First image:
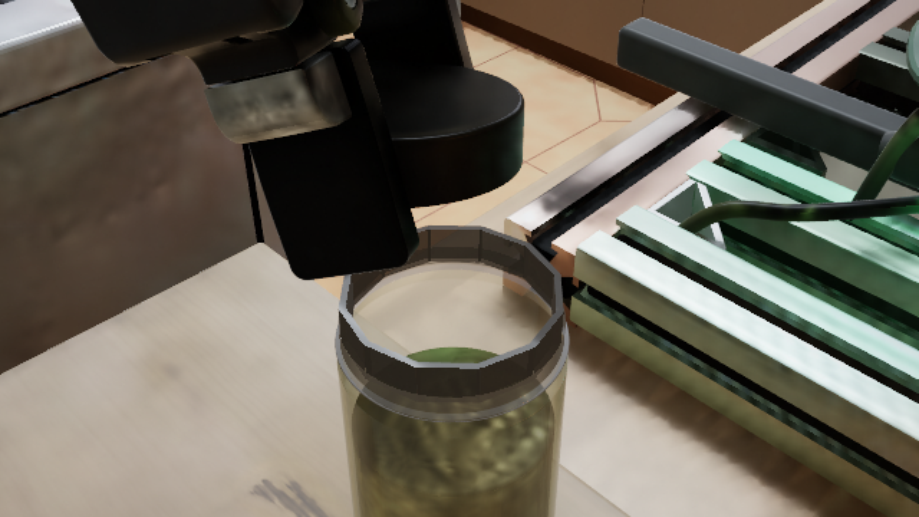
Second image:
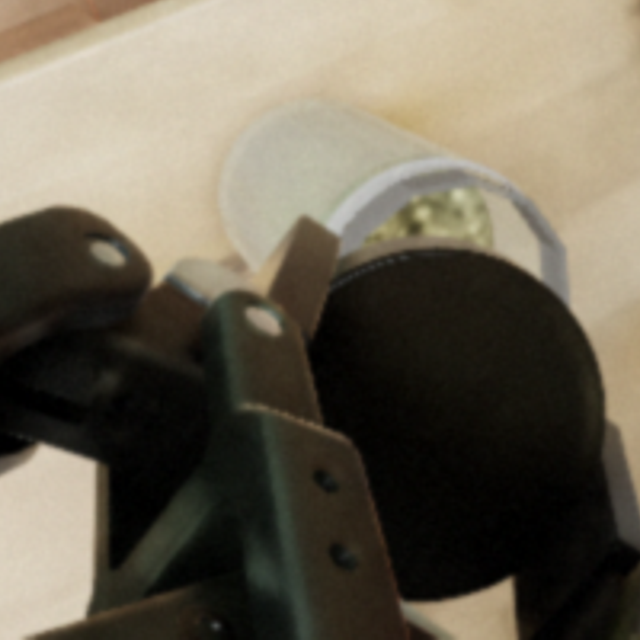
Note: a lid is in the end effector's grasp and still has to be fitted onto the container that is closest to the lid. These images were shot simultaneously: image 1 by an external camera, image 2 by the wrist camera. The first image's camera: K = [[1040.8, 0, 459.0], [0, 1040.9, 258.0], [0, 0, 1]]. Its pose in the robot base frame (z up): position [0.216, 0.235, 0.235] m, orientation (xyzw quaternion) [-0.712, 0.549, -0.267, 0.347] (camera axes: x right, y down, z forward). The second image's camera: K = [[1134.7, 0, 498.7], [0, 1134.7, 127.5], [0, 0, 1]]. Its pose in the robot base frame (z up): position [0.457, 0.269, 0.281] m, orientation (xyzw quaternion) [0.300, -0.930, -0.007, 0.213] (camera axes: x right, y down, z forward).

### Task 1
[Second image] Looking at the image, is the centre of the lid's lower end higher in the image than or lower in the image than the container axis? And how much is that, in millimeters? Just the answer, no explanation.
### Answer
6.3 mm lower

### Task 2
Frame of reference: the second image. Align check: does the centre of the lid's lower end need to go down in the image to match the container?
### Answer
no

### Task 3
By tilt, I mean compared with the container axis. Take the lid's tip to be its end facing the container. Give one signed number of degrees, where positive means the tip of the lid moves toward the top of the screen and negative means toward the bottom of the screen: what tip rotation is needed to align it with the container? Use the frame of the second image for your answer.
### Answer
6

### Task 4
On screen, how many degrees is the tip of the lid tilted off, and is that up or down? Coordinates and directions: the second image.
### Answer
6°, down

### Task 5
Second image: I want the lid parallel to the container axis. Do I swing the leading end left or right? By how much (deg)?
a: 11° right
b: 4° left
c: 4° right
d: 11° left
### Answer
d

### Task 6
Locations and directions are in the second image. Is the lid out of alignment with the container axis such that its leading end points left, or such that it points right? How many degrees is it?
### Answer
11° right

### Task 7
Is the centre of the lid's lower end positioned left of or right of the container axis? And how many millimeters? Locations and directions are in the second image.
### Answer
14.9 mm left

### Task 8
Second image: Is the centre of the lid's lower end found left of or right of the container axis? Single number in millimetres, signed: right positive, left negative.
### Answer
-14.9
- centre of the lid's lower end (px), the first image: (389, 158)
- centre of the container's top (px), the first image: (450, 291)
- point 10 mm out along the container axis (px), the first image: (450, 250)
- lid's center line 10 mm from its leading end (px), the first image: (389, 108)
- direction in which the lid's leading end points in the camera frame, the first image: [-0.02, 0.90, 0.43]
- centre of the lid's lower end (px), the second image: (420, 402)
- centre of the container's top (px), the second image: (457, 305)
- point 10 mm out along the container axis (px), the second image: (478, 322)
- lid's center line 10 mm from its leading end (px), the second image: (430, 422)
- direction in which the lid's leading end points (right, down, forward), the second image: [-0.21, -0.05, 0.98]
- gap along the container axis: 23.5 mm
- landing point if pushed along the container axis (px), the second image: (374, 352)
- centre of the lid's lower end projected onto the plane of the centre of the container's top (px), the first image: (394, 255)

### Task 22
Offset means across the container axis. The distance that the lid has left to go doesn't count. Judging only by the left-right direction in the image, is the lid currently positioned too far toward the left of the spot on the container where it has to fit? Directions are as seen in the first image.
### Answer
Yes

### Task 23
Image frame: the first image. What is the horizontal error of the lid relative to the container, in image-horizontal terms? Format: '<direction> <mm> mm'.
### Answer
left 11.1 mm
